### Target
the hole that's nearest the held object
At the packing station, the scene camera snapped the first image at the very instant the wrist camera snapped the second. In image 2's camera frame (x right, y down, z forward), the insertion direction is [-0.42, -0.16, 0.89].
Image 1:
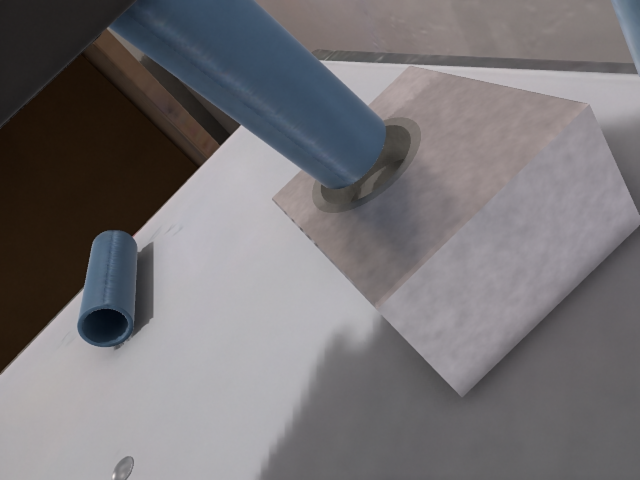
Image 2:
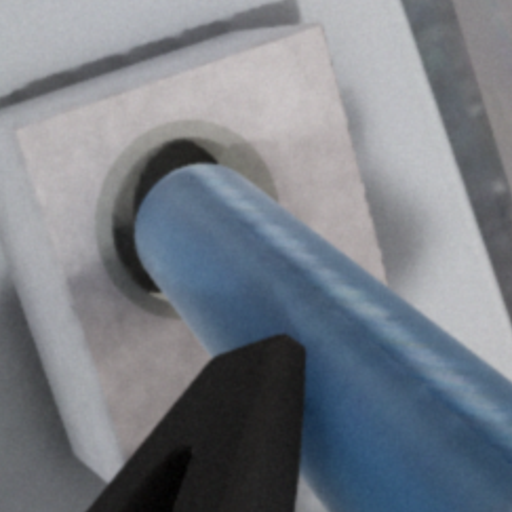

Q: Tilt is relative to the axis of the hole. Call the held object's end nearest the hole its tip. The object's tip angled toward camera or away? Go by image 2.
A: away

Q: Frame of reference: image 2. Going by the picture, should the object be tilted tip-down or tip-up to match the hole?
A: tip-down

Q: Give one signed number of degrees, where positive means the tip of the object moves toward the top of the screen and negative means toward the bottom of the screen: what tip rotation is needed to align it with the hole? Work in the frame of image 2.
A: -11

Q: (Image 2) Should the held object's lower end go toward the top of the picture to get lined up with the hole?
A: Yes

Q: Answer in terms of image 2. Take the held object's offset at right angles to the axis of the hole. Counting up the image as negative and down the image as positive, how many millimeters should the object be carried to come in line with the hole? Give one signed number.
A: -1.0 mm
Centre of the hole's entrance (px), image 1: x=363, y=163
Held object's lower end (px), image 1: x=351, y=151
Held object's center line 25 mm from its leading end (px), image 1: x=280, y=93
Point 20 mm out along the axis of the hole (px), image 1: x=318, y=106
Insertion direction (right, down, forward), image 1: [0.59, 0.62, 0.53]
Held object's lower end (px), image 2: x=200, y=230
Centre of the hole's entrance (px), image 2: x=190, y=221
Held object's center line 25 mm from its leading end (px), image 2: x=245, y=275
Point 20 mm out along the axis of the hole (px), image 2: x=242, y=233
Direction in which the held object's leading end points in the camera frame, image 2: [-0.27, -0.32, 0.91]
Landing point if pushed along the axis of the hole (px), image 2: x=187, y=226
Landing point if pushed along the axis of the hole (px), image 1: x=363, y=166

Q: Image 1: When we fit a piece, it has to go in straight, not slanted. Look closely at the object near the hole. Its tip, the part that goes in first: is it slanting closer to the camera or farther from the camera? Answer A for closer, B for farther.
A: B

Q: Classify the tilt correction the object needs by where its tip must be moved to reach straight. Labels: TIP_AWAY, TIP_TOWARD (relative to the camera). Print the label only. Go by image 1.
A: TIP_TOWARD

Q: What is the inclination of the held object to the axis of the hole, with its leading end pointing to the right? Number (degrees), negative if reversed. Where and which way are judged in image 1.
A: 10
